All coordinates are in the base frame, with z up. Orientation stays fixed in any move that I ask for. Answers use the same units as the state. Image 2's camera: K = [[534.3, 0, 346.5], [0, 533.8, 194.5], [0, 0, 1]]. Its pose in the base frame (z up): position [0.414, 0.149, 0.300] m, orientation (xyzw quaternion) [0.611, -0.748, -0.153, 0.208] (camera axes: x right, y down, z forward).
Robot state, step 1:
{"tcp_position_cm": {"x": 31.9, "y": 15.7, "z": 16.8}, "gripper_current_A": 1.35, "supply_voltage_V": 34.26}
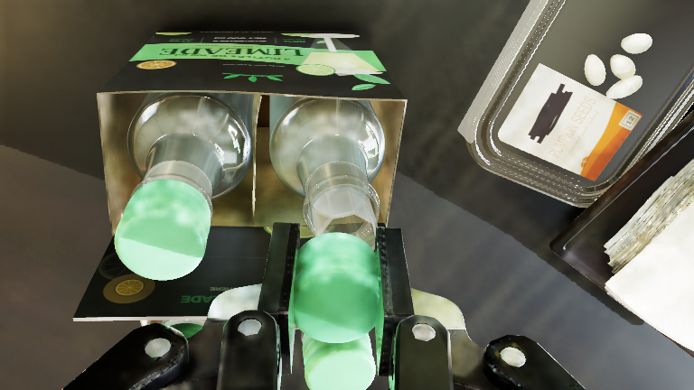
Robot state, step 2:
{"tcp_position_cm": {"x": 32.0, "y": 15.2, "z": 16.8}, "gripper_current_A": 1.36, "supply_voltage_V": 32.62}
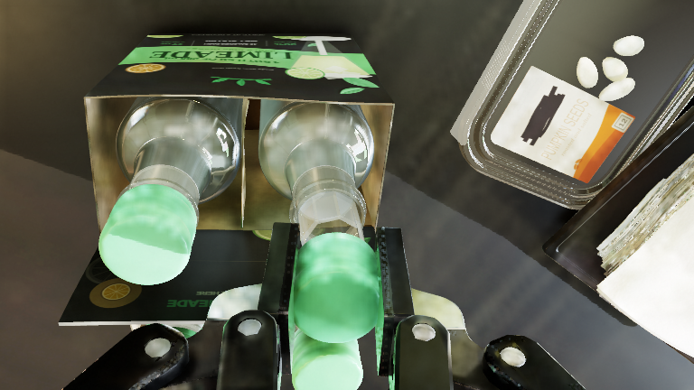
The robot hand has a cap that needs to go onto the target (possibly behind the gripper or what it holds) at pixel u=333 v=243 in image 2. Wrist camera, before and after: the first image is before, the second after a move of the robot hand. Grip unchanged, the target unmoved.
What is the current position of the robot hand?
{"x": 32.0, "y": 15.2, "z": 16.8}
